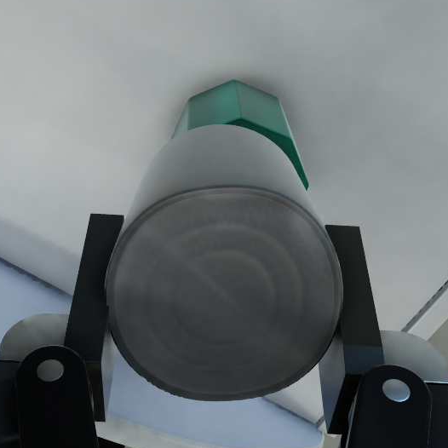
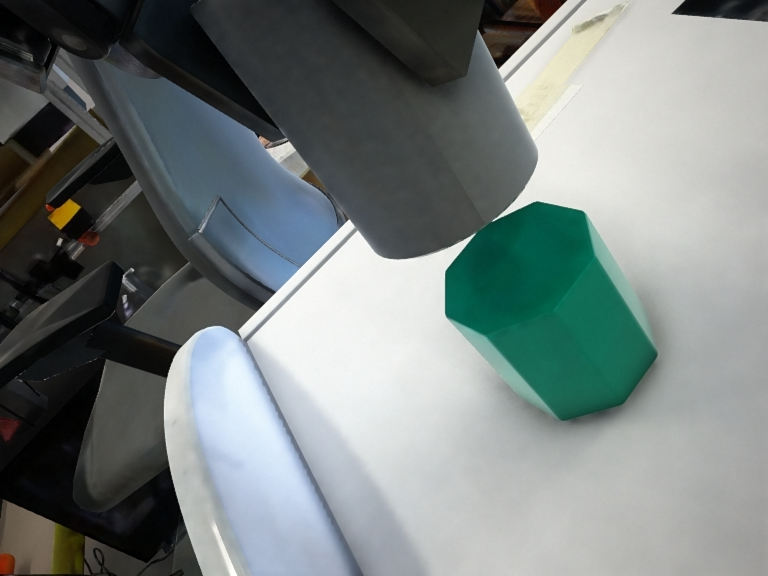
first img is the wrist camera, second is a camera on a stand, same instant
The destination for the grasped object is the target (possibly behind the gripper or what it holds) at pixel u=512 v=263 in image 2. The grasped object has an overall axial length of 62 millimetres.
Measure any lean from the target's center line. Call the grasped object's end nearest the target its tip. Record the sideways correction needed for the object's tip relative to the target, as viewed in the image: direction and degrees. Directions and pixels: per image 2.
Right, 5°
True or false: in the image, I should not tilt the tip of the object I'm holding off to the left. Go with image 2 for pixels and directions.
True
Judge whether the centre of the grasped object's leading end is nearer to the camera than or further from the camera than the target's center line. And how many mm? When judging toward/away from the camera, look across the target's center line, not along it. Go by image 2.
further, 6 mm
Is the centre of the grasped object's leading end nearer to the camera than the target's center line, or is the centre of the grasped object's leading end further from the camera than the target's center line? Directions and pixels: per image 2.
further
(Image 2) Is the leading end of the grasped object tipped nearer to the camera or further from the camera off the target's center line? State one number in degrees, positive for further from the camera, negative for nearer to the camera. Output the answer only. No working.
-7
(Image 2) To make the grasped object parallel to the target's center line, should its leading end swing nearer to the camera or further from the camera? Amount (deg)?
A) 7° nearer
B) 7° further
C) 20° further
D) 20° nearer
B
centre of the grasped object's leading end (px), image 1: (219, 205)
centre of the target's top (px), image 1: (237, 186)
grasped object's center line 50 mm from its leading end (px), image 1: (221, 276)
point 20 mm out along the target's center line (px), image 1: (241, 216)
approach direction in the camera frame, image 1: [0.03, -0.45, 0.89]
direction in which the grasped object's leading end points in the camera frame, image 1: [0.06, -0.32, 0.95]
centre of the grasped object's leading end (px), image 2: (451, 197)
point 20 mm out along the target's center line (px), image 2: (468, 206)
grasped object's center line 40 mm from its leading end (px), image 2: (352, 41)
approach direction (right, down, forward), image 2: [0.58, 0.59, 0.55]
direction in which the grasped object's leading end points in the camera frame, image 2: [0.54, 0.70, 0.47]
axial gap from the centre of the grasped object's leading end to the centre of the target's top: 21 mm
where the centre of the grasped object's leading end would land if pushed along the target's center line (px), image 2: (495, 254)
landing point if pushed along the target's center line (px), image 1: (217, 174)
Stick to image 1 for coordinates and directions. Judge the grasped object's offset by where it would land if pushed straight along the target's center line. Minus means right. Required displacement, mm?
-5 mm
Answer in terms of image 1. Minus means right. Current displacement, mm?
5 mm
